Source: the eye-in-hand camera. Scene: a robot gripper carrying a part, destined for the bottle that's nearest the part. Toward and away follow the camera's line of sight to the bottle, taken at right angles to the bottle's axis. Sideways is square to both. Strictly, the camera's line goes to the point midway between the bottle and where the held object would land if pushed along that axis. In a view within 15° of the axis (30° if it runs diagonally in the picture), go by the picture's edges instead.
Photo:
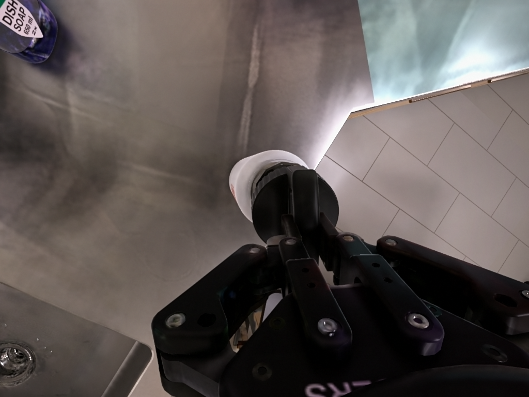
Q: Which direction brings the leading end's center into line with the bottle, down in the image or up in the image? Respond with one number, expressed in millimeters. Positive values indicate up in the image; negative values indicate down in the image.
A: 6.7
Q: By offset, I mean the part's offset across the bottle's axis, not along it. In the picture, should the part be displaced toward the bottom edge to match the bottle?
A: No
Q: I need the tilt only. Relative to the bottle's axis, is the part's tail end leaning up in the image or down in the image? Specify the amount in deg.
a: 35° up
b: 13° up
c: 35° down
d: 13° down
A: d
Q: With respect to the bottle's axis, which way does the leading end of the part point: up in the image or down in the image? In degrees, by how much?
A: up, 13°
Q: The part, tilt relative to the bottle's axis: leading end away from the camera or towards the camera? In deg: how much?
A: away, 1°
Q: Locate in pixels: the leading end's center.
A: (291, 205)
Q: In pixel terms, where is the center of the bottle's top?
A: (286, 195)
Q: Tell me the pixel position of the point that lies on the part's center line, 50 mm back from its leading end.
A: (303, 231)
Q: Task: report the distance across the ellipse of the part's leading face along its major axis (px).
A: 81 px
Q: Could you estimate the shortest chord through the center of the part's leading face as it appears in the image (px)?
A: 75 px
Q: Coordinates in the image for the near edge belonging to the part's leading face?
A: (255, 188)
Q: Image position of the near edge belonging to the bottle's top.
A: (257, 181)
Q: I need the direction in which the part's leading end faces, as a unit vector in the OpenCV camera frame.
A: [-0.05, -0.32, 0.95]
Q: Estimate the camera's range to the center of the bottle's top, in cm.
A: 24.1 cm
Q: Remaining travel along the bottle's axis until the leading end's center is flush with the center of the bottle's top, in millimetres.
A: Can't tell exactly at this size: about 20 to 45 mm. A closer look would settle it.
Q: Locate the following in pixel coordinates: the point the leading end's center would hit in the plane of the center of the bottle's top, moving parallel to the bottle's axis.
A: (283, 201)
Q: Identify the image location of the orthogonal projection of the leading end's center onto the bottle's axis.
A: (294, 198)
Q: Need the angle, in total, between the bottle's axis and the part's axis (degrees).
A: 13°
